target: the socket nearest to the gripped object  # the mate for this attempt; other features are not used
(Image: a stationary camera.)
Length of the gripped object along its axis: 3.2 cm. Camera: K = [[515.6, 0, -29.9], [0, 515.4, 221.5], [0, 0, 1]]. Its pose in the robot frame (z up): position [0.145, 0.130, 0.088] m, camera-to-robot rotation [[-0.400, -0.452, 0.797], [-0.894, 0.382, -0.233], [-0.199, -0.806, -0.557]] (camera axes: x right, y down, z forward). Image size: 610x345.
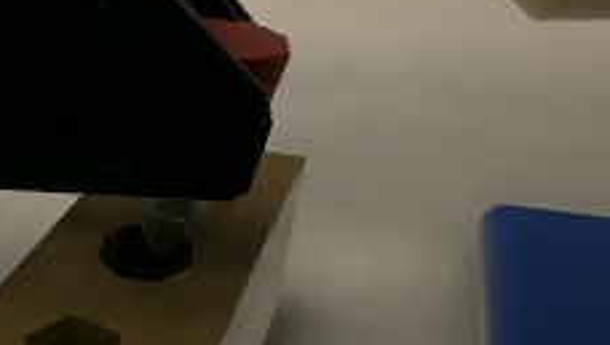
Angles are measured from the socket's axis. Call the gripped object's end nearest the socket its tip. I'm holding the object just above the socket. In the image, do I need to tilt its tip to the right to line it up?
Yes
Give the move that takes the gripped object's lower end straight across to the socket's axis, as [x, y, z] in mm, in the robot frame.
[1.5, 1.1, 0.0]
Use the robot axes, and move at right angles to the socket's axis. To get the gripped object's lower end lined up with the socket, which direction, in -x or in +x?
+x
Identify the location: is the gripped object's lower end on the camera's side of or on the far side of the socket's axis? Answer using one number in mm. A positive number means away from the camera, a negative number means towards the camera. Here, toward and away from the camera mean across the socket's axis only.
-0.4
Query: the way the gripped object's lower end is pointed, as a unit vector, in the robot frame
[0.17, 0.16, -0.97]
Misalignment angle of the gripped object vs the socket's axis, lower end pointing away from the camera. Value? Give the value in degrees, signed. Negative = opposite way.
2
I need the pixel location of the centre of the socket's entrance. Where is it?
(144, 250)
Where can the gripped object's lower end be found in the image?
(157, 248)
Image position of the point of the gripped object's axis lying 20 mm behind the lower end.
(198, 129)
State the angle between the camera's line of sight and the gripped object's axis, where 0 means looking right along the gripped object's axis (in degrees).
51
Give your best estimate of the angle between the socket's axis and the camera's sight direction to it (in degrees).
51
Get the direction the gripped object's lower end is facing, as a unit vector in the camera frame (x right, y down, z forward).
[-0.02, 0.77, 0.64]
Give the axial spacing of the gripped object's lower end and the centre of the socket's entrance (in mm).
0.8
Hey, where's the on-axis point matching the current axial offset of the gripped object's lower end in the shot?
(144, 246)
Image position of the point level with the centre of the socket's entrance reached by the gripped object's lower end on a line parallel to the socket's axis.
(157, 252)
